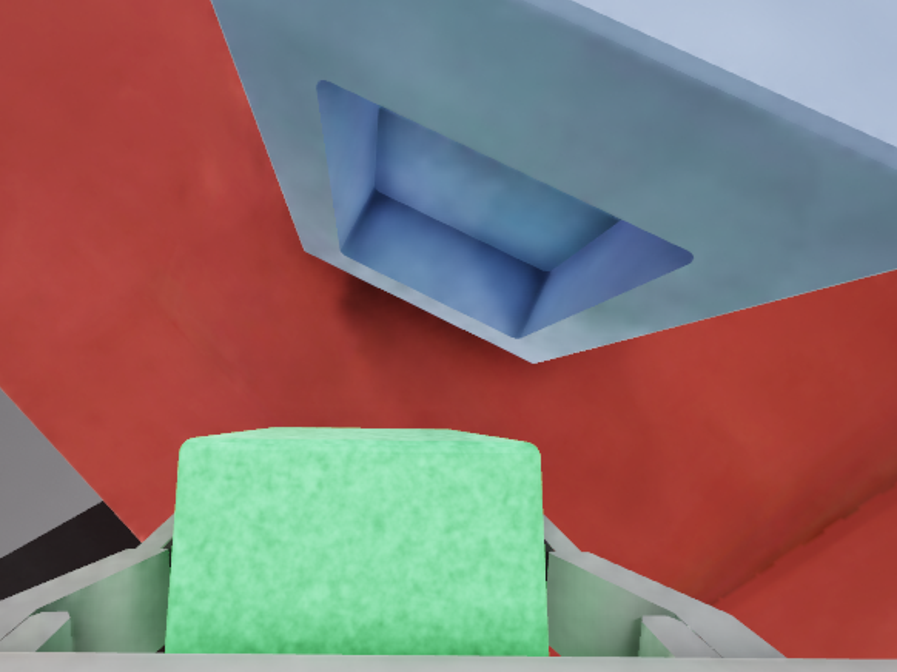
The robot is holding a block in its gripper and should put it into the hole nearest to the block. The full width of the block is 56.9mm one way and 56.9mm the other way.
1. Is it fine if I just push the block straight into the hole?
No. Tilt the block's tail end 25.9° to the left, pivoting on its leading end. Shift the block 9.5 mm toward the viewer. Then guide it straight in.
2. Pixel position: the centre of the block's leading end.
(361, 432)
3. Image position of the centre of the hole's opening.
(452, 254)
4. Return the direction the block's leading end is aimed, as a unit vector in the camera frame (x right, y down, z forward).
[0.01, -0.99, 0.12]
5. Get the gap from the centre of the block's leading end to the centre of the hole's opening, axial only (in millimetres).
43.2
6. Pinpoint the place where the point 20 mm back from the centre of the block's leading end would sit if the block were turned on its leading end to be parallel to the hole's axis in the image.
(322, 511)
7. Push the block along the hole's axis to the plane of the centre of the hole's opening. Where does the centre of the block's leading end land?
(441, 271)
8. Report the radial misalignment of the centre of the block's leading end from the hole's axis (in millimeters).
9.5
